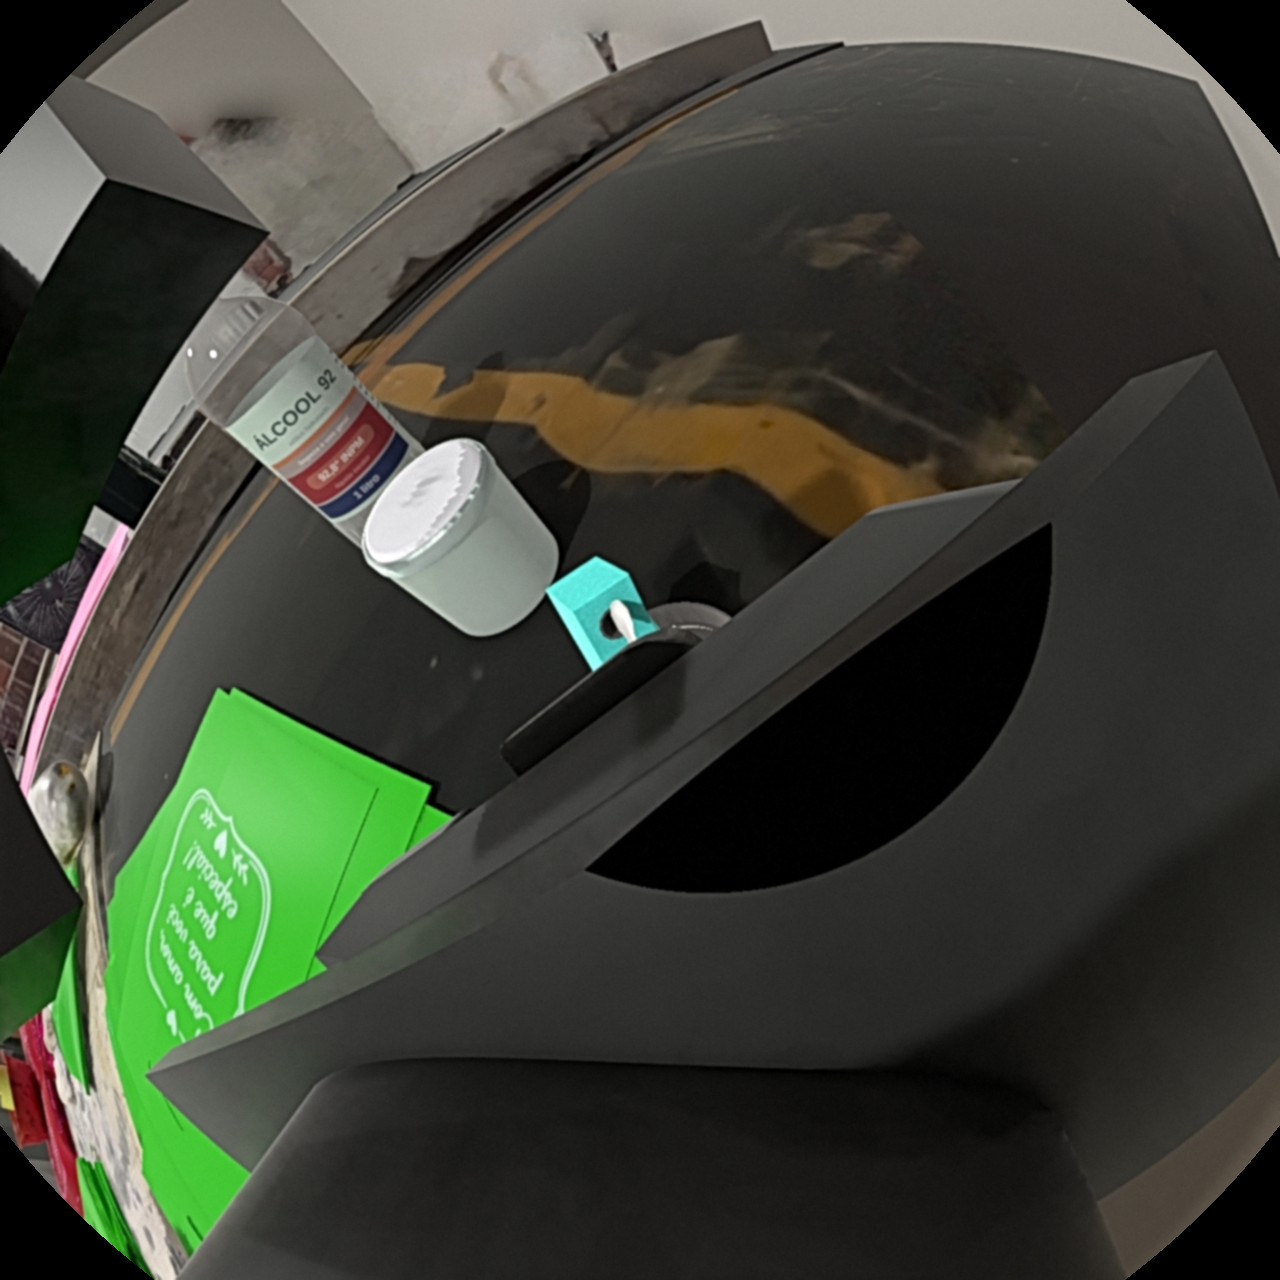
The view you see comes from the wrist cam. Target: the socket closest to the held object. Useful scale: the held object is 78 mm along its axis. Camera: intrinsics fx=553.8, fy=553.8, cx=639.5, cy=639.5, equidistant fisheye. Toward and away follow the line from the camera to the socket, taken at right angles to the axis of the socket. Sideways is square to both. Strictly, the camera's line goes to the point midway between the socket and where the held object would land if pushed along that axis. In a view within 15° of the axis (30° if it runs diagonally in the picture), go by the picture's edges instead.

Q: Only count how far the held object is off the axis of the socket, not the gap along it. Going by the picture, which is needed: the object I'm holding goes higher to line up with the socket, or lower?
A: lower
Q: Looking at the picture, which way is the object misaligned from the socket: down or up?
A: Up
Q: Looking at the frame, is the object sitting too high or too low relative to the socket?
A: Too high
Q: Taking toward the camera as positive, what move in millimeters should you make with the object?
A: -4 mm
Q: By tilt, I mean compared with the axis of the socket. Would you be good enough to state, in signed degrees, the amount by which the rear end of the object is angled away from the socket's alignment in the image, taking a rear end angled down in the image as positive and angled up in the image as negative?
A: +19°
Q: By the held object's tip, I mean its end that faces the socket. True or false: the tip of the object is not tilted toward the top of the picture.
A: False
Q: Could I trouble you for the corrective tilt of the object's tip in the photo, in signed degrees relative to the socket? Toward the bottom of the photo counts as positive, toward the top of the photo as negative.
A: +19°
